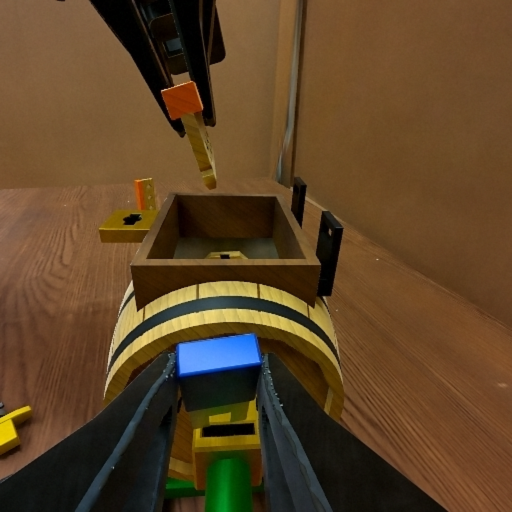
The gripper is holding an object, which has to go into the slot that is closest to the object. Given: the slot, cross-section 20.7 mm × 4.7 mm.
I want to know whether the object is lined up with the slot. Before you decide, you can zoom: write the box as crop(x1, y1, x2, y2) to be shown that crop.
crop(100, 242, 370, 512)
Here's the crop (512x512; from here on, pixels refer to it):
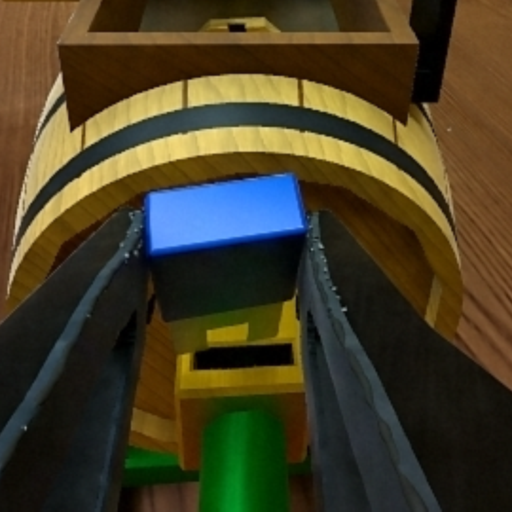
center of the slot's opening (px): (243, 354)
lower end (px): (226, 340)
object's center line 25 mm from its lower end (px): (226, 287)
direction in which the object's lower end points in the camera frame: [-0.08, 0.72, 0.69]
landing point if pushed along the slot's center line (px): (226, 373)
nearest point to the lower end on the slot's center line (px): (244, 322)
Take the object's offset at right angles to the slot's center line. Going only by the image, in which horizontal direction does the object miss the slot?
Leftward
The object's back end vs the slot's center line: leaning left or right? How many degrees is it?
0.5° right
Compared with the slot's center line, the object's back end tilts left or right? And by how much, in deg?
0.5° right
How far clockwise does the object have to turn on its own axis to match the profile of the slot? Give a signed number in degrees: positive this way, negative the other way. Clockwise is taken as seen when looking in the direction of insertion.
+7.5
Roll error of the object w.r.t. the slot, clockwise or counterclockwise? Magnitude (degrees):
7.5° counterclockwise
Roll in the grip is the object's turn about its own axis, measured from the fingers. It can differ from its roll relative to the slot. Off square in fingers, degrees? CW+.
-9.5°
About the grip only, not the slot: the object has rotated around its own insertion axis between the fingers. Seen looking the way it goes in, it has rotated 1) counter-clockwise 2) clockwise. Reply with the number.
1
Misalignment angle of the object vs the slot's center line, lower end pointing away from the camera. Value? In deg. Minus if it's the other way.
+17.0
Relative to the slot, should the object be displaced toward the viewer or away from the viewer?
Away from the viewer
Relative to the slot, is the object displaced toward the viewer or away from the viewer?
Toward the viewer
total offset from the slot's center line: 5.3 mm
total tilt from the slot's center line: 17.0°
